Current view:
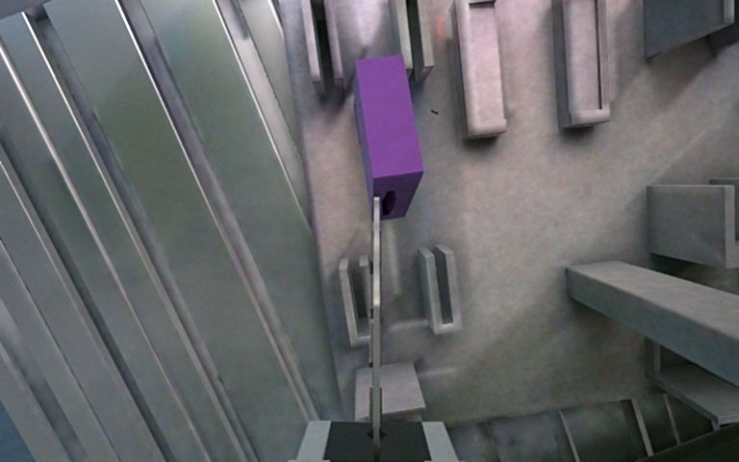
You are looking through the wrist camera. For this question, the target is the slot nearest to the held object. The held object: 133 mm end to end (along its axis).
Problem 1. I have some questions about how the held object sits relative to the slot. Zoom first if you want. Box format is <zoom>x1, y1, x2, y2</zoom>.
<zoom>110, 52, 520, 462</zoom>
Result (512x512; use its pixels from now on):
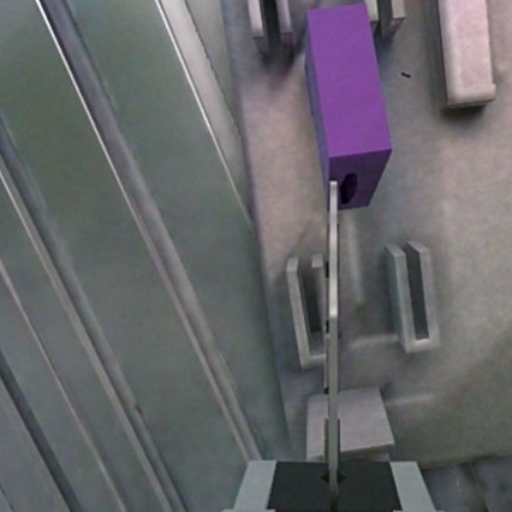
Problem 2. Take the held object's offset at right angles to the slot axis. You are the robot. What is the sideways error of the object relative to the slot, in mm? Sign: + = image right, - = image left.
-5.0 mm
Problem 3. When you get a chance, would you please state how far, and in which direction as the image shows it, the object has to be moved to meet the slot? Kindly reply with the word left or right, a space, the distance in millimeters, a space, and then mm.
right 5.0 mm
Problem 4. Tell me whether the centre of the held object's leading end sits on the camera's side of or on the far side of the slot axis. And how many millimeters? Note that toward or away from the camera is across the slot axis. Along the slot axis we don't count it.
camera's side, 5.9 mm
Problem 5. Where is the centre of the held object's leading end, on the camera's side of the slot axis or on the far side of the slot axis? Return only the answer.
camera's side
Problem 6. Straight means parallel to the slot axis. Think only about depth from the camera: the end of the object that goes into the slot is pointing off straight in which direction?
Away from the camera
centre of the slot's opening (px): [347, 190]
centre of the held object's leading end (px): [332, 213]
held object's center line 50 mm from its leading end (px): [332, 422]
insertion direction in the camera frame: [-0.14, -0.97, 0.18]
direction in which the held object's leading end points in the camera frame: [0.01, -0.89, 0.45]
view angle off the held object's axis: 62°
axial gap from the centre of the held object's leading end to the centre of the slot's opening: 7.0 mm
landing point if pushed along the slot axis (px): [328, 188]
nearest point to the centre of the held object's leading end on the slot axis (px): [351, 215]
